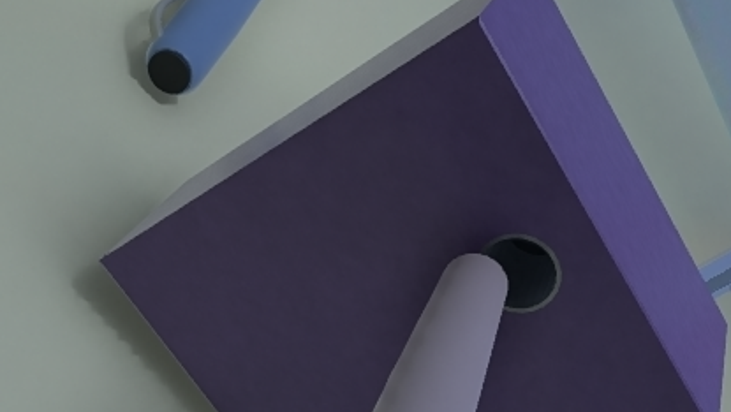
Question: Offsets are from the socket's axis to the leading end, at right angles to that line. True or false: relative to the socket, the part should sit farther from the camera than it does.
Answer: False

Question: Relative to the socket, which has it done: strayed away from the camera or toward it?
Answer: away

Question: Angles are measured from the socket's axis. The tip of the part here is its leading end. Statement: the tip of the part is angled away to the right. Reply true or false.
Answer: false

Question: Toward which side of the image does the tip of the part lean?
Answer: Left

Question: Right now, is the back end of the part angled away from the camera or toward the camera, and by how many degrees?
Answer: Toward the camera, 4 degrees

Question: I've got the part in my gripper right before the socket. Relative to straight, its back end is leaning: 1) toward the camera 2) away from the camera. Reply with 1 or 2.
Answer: 1

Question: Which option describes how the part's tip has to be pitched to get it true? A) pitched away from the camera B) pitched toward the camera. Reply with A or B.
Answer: B

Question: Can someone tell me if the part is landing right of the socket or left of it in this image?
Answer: It's landing left of it.
